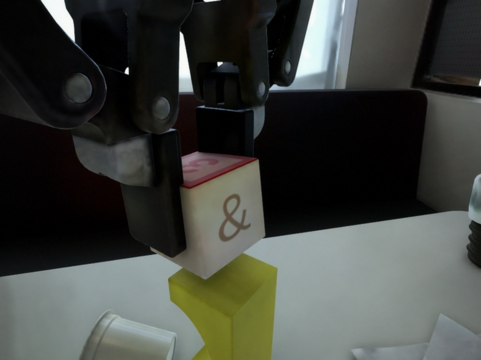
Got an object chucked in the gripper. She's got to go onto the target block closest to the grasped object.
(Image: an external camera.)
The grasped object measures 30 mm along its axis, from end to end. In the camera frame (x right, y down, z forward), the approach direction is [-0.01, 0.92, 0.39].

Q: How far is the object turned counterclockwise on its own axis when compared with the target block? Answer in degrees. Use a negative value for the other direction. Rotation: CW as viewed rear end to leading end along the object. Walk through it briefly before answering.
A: Across its leading end, its midline runs from x=175, y=264 to x=236, y=226
Matched to the target block, that would run from x=178, y=266 to x=233, y=225
So it's rolled about 6° clockwise
Final answer: -6
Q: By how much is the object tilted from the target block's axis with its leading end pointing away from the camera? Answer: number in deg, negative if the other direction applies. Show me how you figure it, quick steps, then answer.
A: If it were straight, the object would be seen about 55° from end-on
It's seen about 60° from end-on
Its rear end leans 60 - 55 = 5° farther from the camera, so its leading end points closer to the camera
Final answer: -5
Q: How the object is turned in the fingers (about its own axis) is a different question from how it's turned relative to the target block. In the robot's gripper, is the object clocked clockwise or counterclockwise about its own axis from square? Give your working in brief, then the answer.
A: Across its leading end, its midline runs from x=175, y=264 to x=236, y=226
Square in the fingers, that would run from x=178, y=265 to x=233, y=225
So it's rolled about 5° clockwise
Final answer: clockwise
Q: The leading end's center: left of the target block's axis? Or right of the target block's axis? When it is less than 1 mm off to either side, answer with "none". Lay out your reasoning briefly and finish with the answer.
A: Leading end at x=208, y=243, target block at x=224, y=273
Gap along the axis ≈ 9.2 mm
Pushed straight on, it lands at x=209, y=264
Its miss has a component of 14.7 px left
Scale that way ≈ 2.72 px/mm
Offset = 14.7 / 2.72 = 5.4 mm
Final answer: left
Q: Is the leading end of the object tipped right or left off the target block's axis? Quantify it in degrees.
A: 6 degrees right
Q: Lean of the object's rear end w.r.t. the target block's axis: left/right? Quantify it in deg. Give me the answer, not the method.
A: 6 degrees left
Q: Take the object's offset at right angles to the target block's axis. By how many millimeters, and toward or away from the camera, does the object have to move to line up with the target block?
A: 5.5 mm toward the camera.
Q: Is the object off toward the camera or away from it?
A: away
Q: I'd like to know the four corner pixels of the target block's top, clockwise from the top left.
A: x=166, y=279, x=218, y=240, x=278, y=267, x=232, y=318
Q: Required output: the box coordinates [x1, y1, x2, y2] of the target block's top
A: [166, 240, 278, 318]
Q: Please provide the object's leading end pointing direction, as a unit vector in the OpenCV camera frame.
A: [0.11, 0.94, 0.33]
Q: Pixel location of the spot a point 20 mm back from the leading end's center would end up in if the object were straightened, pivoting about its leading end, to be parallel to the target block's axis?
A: x=206, y=194
